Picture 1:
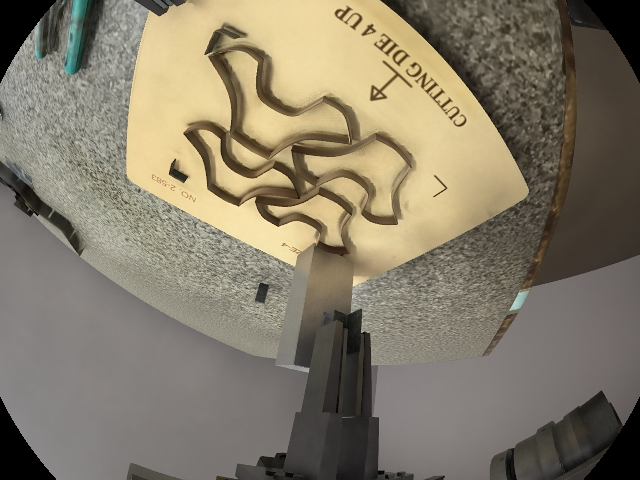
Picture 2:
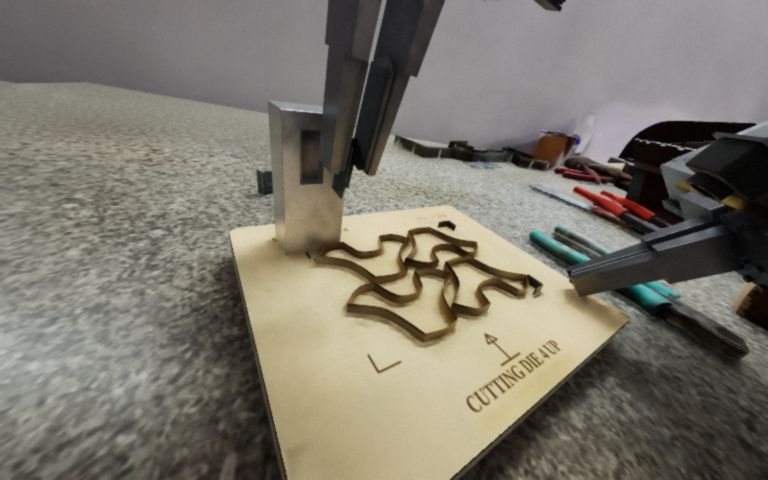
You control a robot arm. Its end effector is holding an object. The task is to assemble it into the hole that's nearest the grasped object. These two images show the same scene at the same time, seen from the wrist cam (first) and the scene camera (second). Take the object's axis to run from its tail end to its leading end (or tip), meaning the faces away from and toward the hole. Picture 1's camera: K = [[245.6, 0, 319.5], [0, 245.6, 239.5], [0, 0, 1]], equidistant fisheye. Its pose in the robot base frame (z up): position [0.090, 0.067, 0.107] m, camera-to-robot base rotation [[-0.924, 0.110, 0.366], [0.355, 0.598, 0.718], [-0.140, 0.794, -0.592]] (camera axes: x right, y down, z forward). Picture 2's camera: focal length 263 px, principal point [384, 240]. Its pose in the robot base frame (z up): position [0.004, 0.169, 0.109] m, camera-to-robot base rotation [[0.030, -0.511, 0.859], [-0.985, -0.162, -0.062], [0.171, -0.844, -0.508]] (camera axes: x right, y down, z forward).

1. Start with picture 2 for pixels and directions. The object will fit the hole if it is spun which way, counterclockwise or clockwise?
counterclockwise
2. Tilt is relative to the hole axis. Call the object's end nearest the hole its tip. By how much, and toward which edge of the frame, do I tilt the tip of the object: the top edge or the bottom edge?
6° toward the bottom edge
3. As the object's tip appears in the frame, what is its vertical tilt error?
Tip tilted up
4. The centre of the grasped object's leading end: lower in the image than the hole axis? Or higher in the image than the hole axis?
Higher
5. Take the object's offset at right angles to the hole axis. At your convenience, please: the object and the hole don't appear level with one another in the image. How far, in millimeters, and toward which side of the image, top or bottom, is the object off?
Toward the top, 2.2 mm
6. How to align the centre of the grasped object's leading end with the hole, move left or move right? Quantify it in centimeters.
0.88 cm left
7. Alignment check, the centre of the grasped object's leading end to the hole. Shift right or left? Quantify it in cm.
0.88 cm left
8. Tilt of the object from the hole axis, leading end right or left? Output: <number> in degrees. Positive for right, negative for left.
2
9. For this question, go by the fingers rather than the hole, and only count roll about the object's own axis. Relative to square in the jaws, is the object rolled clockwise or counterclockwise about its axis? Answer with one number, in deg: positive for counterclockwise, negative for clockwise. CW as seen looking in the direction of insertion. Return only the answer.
0
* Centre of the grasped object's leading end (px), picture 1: [338, 333]
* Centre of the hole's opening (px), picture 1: [329, 335]
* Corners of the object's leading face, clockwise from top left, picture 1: [334, 309], [347, 315], [343, 358], [328, 353]
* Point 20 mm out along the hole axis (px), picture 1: [350, 330]
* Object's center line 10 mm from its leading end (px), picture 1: [351, 328]
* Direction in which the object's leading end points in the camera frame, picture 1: [-0.58, 0.51, 0.63]
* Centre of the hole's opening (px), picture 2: [312, 158]
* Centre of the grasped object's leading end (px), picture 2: [344, 163]
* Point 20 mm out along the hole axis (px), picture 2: [327, 171]
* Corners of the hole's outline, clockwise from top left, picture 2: [300, 129], [325, 130], [322, 183], [300, 184]
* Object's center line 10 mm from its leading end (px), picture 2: [353, 172]
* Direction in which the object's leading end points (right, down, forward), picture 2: [-0.50, -0.61, 0.62]
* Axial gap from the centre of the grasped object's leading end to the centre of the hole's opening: 2.05 cm
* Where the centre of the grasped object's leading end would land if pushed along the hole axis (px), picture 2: [327, 151]
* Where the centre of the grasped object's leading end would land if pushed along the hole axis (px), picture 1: [317, 338]
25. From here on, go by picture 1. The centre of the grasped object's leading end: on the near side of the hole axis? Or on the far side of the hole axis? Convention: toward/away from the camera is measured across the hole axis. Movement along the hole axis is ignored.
Near side
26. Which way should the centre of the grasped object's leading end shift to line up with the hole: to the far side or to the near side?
Far side
